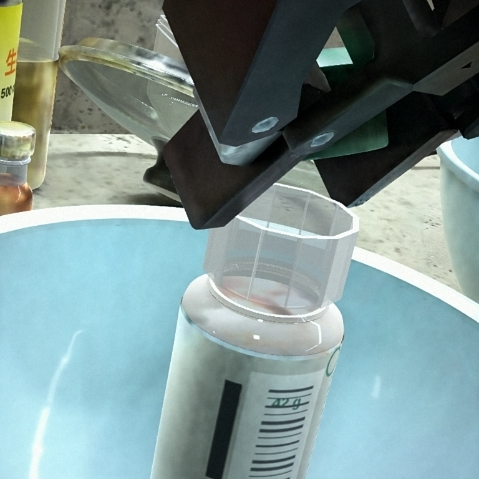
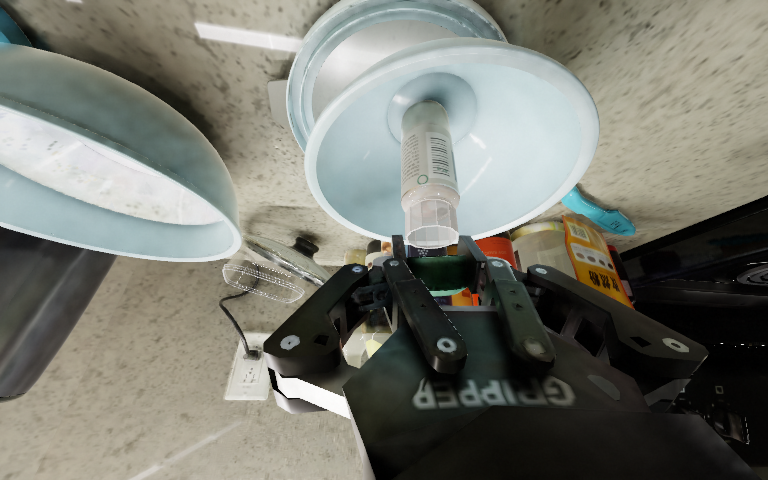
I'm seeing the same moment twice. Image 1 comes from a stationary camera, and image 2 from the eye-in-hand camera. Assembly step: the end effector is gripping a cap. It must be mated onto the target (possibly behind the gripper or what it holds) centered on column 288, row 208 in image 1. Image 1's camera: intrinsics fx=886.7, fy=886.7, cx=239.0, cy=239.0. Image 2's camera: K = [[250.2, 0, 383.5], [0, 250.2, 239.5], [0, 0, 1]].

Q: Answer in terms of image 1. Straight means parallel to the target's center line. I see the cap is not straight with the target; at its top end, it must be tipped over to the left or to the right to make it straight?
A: It must be tipped to the right.
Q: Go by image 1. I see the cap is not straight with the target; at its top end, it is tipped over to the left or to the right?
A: It is tipped to the left.
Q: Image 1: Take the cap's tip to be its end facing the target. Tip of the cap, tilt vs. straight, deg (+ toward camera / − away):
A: 12°
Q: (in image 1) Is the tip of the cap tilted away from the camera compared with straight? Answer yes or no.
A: no
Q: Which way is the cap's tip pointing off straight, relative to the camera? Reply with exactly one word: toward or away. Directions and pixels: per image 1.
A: toward
